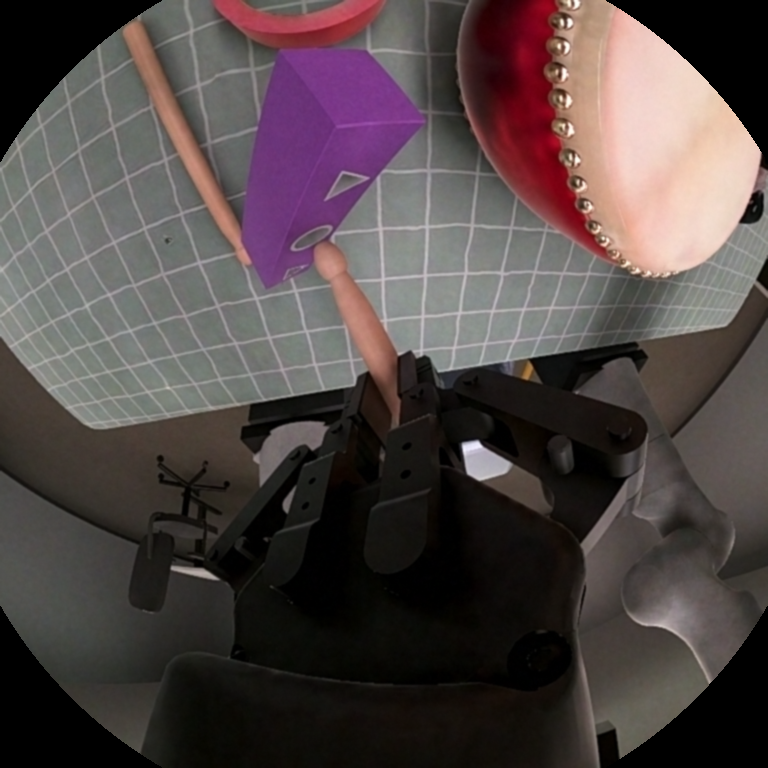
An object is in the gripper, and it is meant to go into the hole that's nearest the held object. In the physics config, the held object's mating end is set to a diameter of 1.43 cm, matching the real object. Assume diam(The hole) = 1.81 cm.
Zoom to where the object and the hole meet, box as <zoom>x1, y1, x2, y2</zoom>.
<zoom>260, 190, 410, 340</zoom>
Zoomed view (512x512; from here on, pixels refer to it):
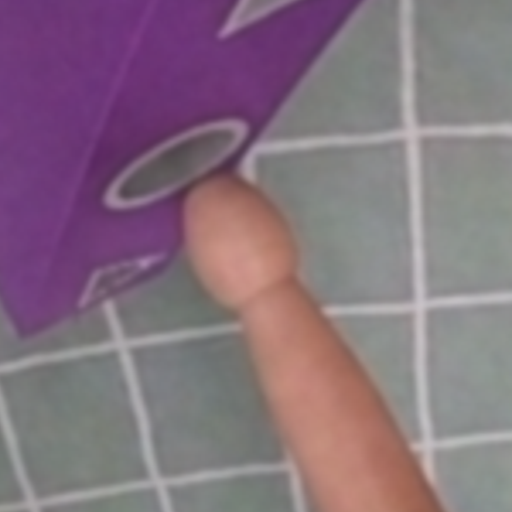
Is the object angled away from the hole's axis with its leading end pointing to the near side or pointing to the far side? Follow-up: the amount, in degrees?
Far side, 5 degrees
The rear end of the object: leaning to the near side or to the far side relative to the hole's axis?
Near side
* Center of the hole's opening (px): (176, 164)
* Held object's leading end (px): (206, 180)
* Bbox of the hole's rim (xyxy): [117, 128, 234, 199]
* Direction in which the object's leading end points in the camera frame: [-0.46, -0.88, -0.14]
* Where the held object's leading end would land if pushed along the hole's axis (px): (192, 155)
